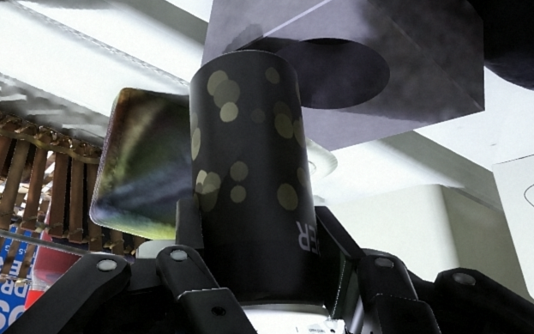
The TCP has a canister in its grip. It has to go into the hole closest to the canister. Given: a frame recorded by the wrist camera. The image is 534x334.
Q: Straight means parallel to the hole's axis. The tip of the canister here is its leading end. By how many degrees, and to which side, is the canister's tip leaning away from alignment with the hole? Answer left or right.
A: 13 degrees, left

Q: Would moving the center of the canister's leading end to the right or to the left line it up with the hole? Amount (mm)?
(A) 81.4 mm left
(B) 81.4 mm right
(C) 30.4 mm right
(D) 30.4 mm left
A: C

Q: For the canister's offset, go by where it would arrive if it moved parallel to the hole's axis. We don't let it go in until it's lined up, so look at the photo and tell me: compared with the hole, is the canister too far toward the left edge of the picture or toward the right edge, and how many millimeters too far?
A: Toward the left edge, 30.4 mm

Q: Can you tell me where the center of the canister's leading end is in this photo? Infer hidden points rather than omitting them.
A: (241, 81)

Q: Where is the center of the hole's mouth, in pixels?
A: (324, 77)

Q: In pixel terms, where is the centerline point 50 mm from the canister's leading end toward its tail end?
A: (254, 204)

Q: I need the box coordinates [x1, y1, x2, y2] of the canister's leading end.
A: [190, 47, 294, 109]

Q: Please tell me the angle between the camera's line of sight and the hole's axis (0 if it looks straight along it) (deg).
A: 56 degrees

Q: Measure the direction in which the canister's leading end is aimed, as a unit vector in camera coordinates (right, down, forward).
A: [-0.04, -0.93, 0.35]

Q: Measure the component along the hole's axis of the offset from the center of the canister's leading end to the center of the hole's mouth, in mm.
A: 5.7 mm

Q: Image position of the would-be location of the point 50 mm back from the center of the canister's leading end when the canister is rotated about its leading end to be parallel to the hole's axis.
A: (222, 204)

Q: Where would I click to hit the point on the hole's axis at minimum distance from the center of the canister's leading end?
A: (323, 90)

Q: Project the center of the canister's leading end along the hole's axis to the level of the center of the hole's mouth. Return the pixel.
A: (243, 68)
